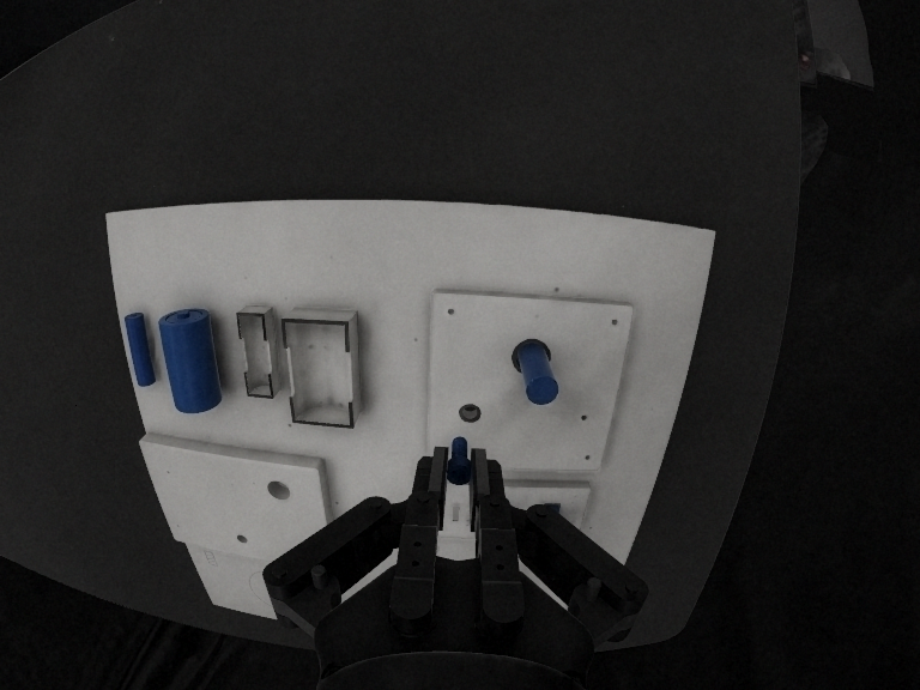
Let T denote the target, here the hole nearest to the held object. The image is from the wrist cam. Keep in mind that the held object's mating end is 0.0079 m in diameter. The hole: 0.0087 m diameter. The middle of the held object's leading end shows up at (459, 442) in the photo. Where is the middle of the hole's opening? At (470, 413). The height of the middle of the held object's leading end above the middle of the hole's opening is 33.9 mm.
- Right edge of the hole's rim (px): (477, 413)
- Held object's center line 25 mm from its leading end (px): (459, 471)
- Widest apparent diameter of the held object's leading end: 15 px
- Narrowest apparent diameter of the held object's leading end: 13 px
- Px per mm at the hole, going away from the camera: 1.5
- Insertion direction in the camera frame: [0.03, -0.37, 0.93]
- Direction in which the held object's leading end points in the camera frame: [0.01, -0.37, 0.93]
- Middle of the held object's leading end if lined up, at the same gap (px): (469, 445)
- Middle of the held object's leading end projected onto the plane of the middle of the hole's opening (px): (461, 410)
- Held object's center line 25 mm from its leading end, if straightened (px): (458, 471)
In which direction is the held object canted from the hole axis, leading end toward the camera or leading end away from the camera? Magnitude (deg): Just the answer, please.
0 degrees
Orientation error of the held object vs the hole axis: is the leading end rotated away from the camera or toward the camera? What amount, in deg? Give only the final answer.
0 degrees
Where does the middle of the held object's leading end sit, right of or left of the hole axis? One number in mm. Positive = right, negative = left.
-5.1
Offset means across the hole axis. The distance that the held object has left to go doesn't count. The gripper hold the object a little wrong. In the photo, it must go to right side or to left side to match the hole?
Right side
